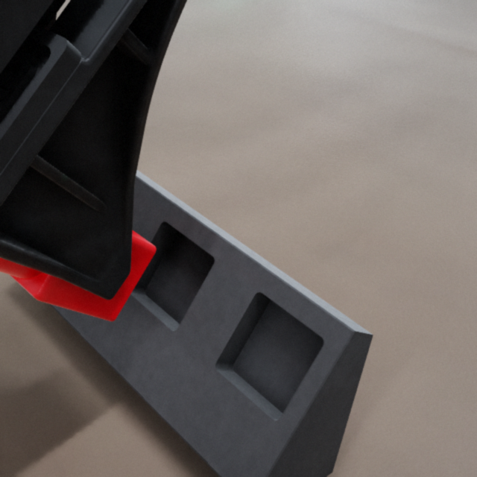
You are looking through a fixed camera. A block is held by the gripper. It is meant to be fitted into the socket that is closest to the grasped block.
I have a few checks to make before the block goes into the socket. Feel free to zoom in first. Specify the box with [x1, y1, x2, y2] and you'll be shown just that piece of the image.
[40, 140, 310, 410]
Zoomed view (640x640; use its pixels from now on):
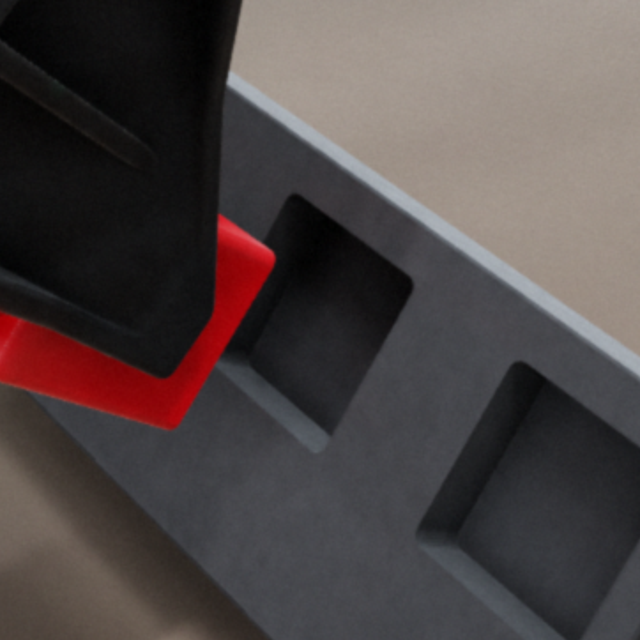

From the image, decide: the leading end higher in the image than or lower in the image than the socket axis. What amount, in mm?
2 mm lower

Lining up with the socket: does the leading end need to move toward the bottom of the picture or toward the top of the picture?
up
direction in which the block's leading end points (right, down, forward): [0.51, 0.28, 0.81]
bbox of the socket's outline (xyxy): [201, 188, 417, 458]

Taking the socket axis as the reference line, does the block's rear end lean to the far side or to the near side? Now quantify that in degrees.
2° to the near side

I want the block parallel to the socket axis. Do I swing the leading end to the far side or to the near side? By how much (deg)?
2° to the near side
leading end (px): (166, 299)
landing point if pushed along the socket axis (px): (301, 330)

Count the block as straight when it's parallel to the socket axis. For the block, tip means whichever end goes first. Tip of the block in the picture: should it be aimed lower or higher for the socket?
higher

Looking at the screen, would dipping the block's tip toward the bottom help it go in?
No

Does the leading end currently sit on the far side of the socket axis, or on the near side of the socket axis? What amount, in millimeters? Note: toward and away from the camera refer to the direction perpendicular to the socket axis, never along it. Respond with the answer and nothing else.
0 mm
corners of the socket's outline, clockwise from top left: (291, 188), (417, 282), (319, 458), (201, 354)

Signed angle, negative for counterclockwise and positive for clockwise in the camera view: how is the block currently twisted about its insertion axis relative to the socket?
-2°

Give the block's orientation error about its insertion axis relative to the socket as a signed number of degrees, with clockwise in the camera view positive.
-2°
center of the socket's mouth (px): (305, 319)

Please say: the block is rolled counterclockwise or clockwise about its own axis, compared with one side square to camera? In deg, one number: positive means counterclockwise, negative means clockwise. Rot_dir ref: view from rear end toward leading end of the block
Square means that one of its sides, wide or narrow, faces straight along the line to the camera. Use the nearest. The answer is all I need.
-12
